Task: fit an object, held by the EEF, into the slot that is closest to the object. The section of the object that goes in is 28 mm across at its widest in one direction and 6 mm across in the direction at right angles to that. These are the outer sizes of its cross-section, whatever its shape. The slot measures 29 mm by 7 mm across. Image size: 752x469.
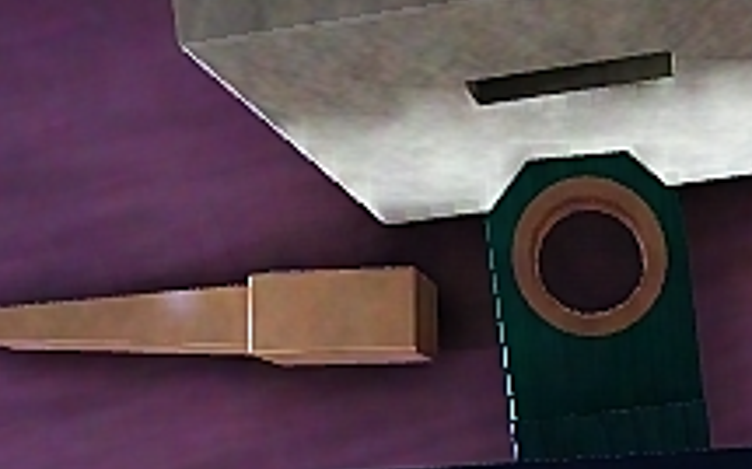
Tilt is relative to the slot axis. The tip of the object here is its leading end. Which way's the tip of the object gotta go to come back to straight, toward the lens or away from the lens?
Away

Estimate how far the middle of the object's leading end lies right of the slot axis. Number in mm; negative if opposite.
-0.4
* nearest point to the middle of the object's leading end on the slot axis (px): [580, 152]
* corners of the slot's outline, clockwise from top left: [463, 81], [671, 50], [675, 76], [478, 106]
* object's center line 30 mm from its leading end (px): [604, 372]
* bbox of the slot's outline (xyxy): [463, 50, 675, 106]

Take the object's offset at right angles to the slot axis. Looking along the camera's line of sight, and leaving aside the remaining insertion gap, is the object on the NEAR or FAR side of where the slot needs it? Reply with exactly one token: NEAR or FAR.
FAR
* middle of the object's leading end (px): [578, 161]
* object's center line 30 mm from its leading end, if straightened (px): [601, 369]

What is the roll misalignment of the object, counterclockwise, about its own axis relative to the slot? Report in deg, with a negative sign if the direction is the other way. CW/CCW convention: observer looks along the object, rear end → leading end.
-8

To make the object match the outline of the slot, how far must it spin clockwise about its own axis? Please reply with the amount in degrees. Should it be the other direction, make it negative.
-8
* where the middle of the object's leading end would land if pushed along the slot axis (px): [569, 89]
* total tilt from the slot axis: 6°
